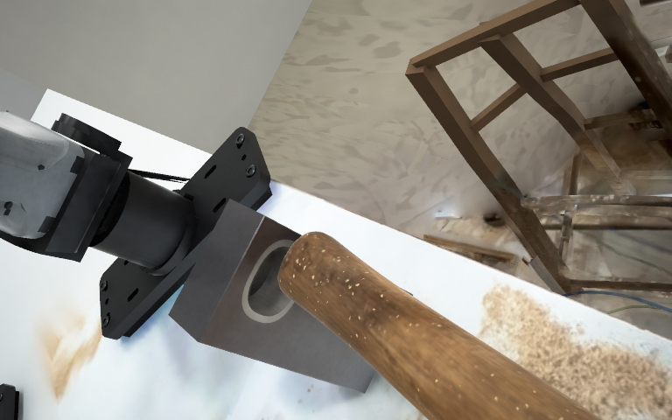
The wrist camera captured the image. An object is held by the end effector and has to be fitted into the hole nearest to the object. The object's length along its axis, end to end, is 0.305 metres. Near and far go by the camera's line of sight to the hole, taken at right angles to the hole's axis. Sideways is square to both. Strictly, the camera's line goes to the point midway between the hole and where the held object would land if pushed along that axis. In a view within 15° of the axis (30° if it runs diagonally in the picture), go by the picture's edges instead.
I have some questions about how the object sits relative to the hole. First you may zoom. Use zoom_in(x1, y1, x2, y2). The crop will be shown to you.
zoom_in(140, 70, 490, 420)
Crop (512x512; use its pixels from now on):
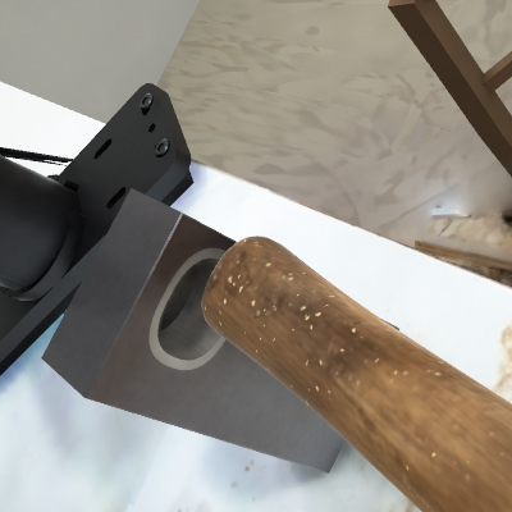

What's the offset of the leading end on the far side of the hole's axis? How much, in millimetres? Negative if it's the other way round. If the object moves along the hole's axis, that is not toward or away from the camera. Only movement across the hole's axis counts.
1

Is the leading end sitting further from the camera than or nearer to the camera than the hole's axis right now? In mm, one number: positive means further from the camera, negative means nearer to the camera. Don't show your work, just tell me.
1

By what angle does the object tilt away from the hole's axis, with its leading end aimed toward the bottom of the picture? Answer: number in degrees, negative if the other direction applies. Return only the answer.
-6

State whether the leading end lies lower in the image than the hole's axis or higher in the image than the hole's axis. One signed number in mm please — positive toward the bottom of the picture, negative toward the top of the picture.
-13

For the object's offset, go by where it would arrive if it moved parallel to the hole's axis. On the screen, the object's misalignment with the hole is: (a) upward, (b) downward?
(a) upward

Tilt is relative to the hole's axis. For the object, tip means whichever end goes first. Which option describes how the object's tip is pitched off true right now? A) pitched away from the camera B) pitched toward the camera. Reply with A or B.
A

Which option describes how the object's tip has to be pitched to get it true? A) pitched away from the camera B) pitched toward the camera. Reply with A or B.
B
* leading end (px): (236,278)
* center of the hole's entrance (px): (200,309)
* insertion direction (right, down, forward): [-0.62, -0.25, 0.75]
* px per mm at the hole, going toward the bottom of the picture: 3.4
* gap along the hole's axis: 6 mm
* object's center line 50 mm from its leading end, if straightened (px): (350,339)
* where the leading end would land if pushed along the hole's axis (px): (224,272)
